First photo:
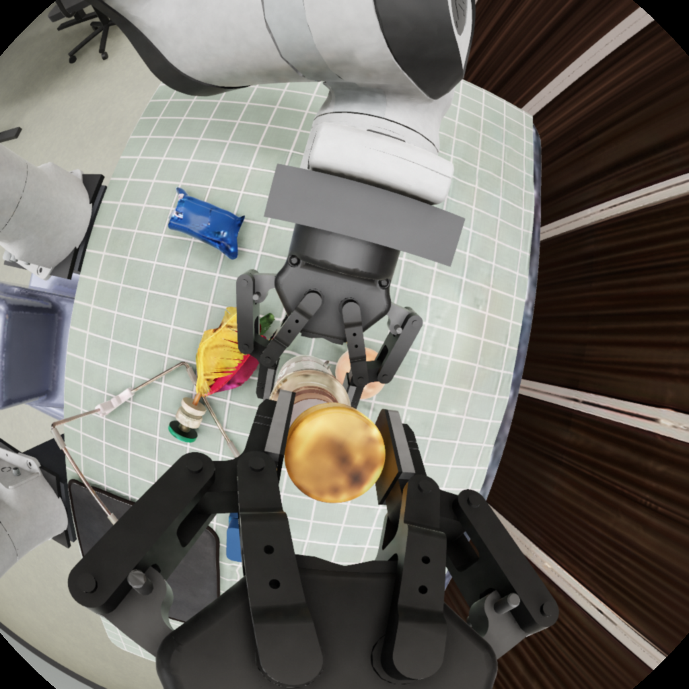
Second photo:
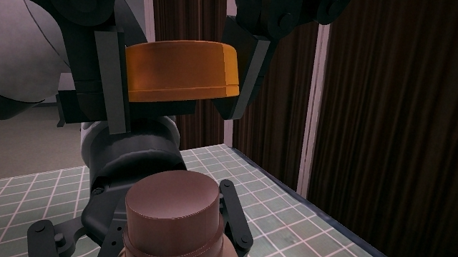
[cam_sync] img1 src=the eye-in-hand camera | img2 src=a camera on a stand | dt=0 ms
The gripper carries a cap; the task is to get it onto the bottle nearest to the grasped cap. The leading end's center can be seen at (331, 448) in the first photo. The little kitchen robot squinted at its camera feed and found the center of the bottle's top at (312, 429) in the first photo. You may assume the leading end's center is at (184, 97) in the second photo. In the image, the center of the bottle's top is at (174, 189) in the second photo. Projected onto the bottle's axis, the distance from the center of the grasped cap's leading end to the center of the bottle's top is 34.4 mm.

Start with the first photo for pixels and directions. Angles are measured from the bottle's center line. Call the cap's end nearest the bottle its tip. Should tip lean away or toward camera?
toward
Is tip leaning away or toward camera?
away
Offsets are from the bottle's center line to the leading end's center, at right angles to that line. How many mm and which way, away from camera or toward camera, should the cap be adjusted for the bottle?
1.1 mm away from the camera.
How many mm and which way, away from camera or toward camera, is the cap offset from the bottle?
1.1 mm toward the camera.
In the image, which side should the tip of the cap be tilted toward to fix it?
Right
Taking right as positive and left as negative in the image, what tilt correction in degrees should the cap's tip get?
2°
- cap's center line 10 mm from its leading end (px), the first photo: (334, 453)
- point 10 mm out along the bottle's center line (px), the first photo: (313, 435)
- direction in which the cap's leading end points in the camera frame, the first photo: [-0.15, 0.10, 0.98]
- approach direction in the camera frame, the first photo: [-0.14, -0.04, 0.99]
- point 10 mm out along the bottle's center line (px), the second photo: (173, 165)
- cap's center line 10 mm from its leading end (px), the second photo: (182, 69)
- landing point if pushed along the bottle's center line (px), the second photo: (187, 181)
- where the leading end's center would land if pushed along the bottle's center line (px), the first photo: (325, 425)
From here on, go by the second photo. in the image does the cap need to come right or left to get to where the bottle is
left
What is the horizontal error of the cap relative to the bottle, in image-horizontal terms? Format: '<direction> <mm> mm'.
right 5.0 mm
